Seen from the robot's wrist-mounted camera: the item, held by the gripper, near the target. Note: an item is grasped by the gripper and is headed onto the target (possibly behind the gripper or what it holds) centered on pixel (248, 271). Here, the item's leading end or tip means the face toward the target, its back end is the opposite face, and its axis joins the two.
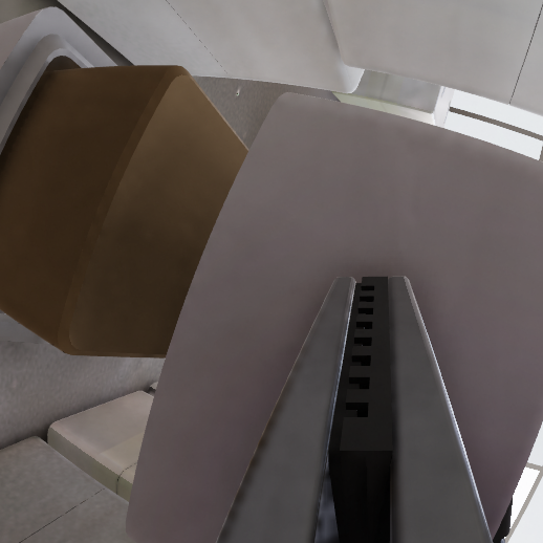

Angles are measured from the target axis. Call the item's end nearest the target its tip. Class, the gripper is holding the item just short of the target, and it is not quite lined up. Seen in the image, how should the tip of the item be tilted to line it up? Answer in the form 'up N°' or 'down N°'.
down 2°
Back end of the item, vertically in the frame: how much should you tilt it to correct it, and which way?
2°, up
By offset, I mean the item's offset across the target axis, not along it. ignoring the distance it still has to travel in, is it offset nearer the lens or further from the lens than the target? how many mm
further from the lens, 20.4 mm
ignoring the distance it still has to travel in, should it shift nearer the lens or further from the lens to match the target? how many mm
nearer the lens, 20.4 mm
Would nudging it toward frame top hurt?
No
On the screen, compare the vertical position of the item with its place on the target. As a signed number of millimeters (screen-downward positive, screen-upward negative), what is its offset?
+21.5 mm
